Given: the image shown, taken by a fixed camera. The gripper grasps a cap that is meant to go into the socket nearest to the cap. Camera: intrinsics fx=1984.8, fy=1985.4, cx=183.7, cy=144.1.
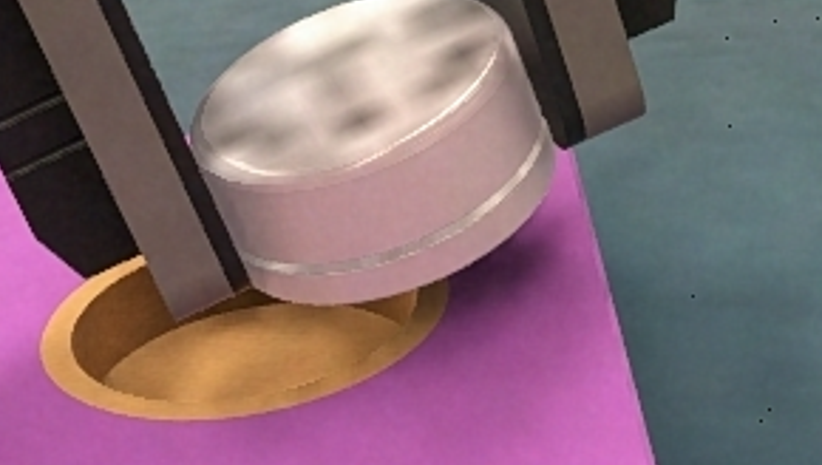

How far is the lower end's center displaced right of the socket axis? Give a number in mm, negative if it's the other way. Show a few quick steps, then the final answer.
Lower end at [391, 198], socket at [242, 310]
Gap along the axis ≈ 7.7 mm
Pushed straight in, it lands at [404, 281]
Its miss has a component of 164.0 px right
Scale that way ≈ 12.02 px/mm
Offset = 164.0 / 12.02 = 13.6 mm
So: 13.6

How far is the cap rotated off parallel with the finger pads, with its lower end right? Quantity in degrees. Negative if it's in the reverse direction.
0

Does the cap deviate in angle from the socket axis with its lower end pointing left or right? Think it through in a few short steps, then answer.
Lower end at [391, 198]
10 mm back along its center line: [351, 98]
If it were straight, that would be at [374, 85]
The difference has a component of 24.5 px left
At about 12.6 px/mm, that's 24.5 / 12.6 = 1.9 mm
Its tail end leans asin(1.9 / 10) = 11° that way, so its lower end points right
So: Right

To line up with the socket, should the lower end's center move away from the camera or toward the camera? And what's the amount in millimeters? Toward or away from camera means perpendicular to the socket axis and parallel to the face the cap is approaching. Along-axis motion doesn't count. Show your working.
Lower end at [391, 198], socket at [242, 310]
Gap along the axis ≈ 7.7 mm
Pushed straight in, it lands at [404, 281]
Its miss has a component of 1.5 px away from the camera
Scale that way ≈ 5.47 px/mm
Offset = 1.5 / 5.47 = 0.3 mm
So: Toward, 0.3 mm

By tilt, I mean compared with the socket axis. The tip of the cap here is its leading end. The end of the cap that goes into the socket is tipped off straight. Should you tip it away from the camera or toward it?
toward

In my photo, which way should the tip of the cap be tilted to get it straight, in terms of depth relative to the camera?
Toward the camera

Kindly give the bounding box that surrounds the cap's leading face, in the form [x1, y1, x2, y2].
[233, 101, 557, 306]

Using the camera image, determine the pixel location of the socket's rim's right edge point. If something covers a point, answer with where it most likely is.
[416, 281]

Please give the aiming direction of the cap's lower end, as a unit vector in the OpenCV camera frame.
[0.36, 0.81, 0.46]

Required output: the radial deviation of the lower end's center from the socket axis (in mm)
13.7 mm
